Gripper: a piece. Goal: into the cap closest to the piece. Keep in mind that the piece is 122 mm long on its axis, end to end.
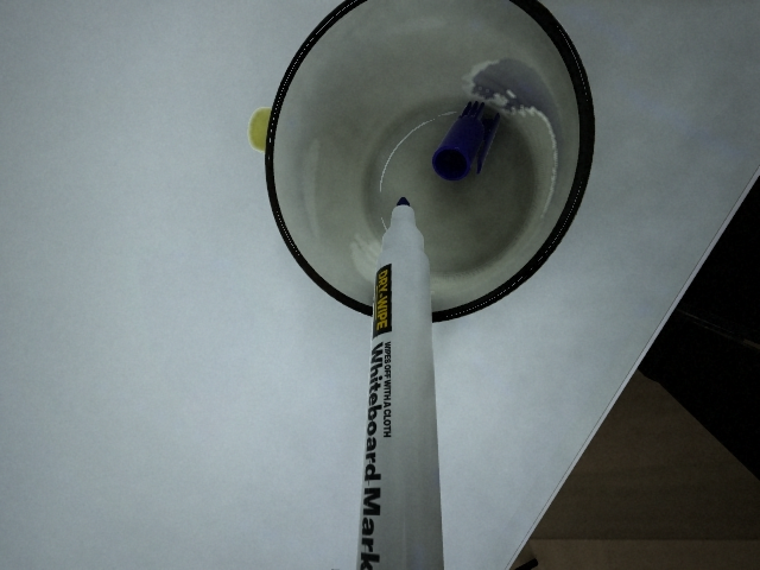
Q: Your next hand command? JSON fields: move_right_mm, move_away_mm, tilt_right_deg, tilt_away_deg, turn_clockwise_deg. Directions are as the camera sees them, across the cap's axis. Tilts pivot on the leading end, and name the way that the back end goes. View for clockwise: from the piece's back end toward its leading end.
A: {"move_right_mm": 9.0, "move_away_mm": 4.8, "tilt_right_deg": -20, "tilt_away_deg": 8, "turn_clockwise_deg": 0}

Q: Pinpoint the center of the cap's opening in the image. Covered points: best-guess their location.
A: [450, 164]

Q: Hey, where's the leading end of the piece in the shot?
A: [403, 198]

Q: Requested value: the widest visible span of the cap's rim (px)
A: 33

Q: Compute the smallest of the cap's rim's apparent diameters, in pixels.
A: 28

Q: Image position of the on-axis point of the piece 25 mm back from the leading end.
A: [402, 254]

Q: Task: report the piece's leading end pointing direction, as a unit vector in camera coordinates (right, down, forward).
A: [0.05, -0.81, 0.59]

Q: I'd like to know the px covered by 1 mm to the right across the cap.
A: 2.5

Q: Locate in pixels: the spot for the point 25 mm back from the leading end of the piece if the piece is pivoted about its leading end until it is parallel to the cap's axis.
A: [371, 250]

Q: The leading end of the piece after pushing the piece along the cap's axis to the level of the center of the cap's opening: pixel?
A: [436, 143]

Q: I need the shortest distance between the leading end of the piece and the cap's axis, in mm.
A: 10.2
